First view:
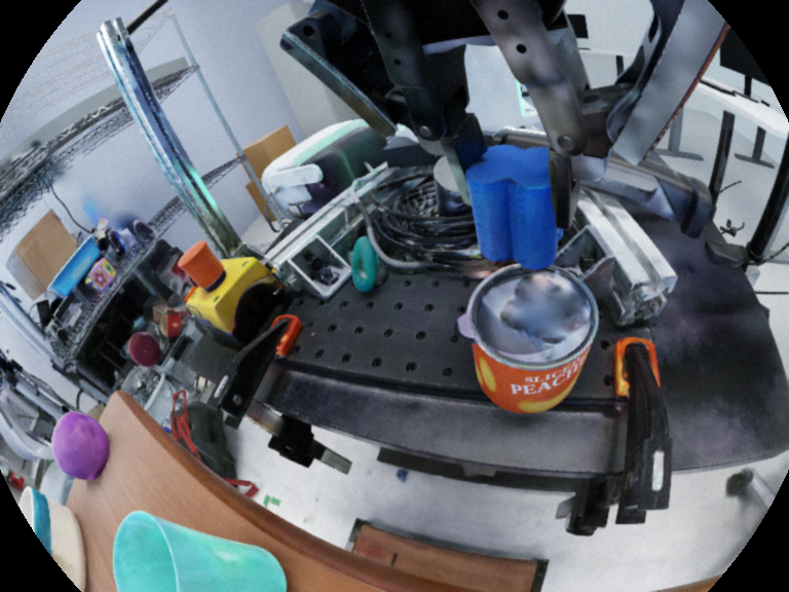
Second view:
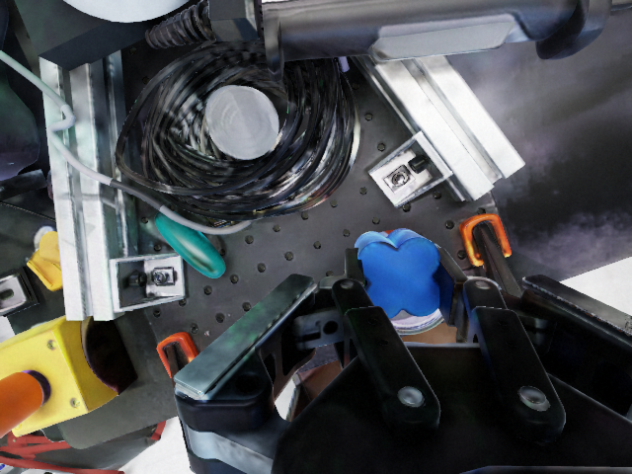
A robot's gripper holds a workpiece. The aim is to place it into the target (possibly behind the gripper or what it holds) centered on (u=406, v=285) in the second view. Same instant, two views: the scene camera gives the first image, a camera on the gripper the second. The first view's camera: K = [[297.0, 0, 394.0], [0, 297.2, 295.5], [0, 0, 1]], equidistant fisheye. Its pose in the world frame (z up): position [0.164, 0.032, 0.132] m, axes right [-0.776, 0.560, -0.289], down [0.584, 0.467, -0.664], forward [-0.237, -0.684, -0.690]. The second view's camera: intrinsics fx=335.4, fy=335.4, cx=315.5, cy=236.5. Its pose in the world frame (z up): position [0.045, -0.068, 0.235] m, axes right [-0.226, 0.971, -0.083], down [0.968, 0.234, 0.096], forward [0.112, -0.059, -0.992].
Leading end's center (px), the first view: [522, 239]
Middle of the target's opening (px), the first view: [533, 308]
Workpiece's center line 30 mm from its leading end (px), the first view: [519, 183]
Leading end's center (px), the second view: [388, 261]
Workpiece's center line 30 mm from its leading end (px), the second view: [396, 274]
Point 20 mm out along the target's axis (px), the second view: [412, 294]
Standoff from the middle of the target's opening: 22.6 mm
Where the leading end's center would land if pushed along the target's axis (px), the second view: [383, 255]
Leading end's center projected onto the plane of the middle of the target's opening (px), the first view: [522, 273]
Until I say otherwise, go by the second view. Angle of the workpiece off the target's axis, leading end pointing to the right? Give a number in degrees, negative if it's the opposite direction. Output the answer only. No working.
-0.2
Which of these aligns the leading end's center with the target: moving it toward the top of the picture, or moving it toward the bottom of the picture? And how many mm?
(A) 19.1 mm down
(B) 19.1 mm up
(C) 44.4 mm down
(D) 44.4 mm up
A
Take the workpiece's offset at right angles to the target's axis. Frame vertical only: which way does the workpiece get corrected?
Toward the bottom
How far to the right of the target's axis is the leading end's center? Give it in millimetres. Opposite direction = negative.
-14.4
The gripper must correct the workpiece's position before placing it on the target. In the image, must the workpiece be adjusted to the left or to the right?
To the right
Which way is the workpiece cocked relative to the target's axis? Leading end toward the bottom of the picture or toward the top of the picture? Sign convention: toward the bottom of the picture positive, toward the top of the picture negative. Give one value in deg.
-2.0
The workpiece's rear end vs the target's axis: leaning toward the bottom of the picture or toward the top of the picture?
Down
